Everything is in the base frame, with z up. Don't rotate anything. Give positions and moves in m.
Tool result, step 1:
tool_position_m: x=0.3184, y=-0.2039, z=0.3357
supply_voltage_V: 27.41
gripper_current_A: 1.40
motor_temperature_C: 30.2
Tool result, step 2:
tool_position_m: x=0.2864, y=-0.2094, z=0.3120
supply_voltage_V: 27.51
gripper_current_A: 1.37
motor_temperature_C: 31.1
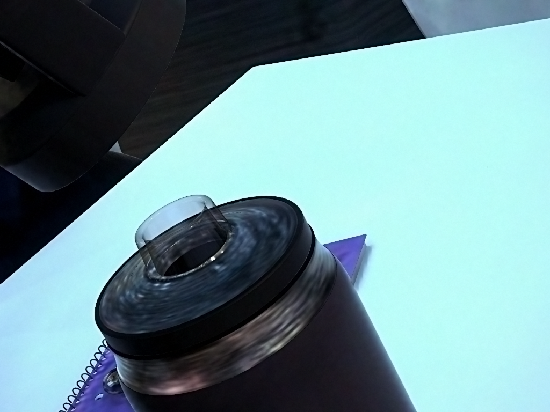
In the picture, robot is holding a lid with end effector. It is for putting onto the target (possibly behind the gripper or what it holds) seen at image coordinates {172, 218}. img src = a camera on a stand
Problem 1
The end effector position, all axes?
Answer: x=0.2864, y=-0.2094, z=0.3120
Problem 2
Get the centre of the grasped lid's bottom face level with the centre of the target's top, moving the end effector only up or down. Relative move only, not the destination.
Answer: x=0.0000, y=0.0000, z=-0.0475
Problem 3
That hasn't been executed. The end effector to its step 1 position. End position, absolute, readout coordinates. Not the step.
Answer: x=0.3184, y=-0.2039, z=0.3357
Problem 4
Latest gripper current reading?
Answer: 1.37 A
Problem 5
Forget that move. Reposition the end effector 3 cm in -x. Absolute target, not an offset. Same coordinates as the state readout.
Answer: x=0.2564, y=-0.2094, z=0.3120
